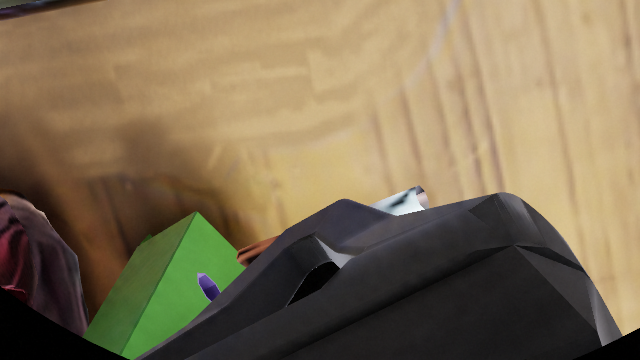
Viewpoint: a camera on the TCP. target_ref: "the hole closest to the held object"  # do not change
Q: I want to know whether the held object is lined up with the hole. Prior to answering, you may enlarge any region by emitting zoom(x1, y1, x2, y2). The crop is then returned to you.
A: zoom(120, 200, 280, 360)
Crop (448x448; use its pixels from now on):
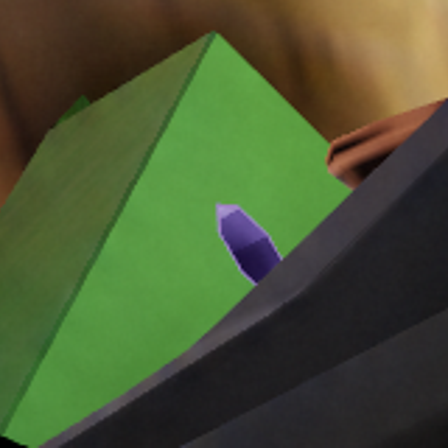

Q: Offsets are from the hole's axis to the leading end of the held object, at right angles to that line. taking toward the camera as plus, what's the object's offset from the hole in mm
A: +7.8 mm

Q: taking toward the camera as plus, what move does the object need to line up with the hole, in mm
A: -7.8 mm

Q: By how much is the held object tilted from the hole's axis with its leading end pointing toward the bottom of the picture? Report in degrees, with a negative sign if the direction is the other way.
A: -5

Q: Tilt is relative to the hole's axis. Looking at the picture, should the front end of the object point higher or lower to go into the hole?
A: lower

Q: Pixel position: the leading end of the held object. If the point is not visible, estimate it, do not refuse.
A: (342, 191)

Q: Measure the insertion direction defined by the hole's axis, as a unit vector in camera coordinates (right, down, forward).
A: [-0.77, 0.43, 0.47]

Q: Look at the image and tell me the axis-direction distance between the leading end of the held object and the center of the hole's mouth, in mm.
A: 16.8 mm

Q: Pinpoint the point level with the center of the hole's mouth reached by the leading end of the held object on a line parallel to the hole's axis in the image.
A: (187, 271)
